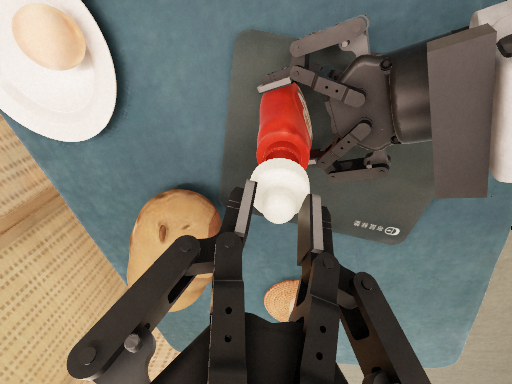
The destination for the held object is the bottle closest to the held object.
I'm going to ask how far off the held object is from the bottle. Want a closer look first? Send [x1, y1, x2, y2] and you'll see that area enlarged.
[220, 100, 340, 220]
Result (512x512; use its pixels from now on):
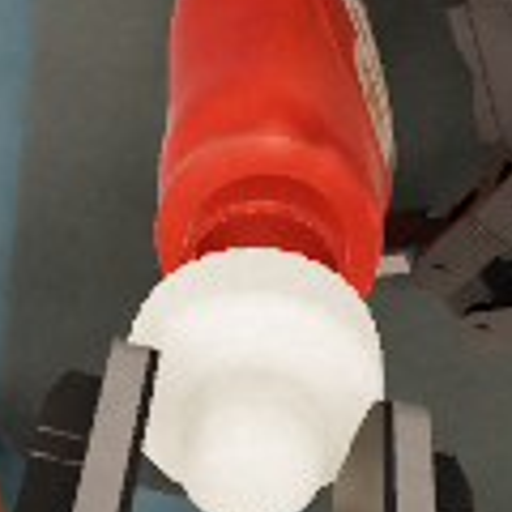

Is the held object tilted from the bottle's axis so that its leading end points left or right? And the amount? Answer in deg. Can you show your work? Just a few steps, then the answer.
Leading end at [253, 357]
30 mm back along its center line: [249, 481]
If it were straight, that would be at [238, 474]
The difference has a component of 12.1 px right
At about 7.57 px/mm, that's 12.1 / 7.57 = 1.6 mm
Its tail end leans asin(1.6 / 30) = 3° that way, so its leading end points left
So: Left, 3 degrees

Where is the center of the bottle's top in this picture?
[262, 280]

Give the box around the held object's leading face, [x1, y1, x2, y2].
[129, 246, 379, 455]

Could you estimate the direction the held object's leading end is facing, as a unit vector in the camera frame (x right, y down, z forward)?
[0.09, -0.57, 0.81]

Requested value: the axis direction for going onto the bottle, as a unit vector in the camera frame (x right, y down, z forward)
[0.14, -0.54, 0.83]

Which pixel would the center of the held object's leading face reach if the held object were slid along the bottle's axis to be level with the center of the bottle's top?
[262, 280]

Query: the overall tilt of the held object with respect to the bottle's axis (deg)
4 degrees
